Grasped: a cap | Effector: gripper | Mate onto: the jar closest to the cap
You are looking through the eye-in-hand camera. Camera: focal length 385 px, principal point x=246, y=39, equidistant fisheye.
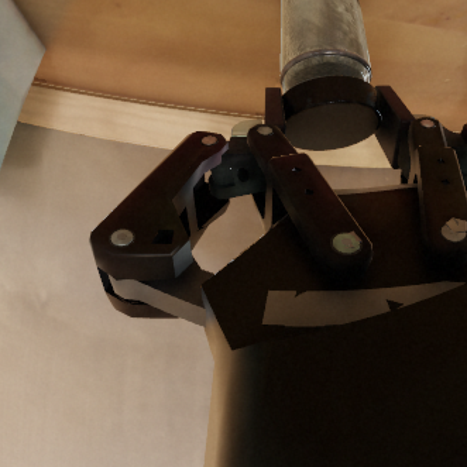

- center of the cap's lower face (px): x=327, y=104
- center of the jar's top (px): x=327, y=101
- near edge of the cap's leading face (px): x=325, y=75
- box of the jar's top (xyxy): [283, 75, 371, 122]
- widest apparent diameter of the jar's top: 88 px
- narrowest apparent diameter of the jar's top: 46 px
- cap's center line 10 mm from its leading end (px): x=330, y=124
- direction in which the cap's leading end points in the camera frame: [0.00, -0.76, 0.66]
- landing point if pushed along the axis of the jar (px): x=327, y=97
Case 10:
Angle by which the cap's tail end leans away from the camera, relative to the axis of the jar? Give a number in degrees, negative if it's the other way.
0
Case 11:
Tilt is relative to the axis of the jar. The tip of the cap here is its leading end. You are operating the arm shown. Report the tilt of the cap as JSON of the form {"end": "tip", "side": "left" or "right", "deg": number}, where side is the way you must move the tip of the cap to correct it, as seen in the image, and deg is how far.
{"end": "tip", "side": "right", "deg": 4}
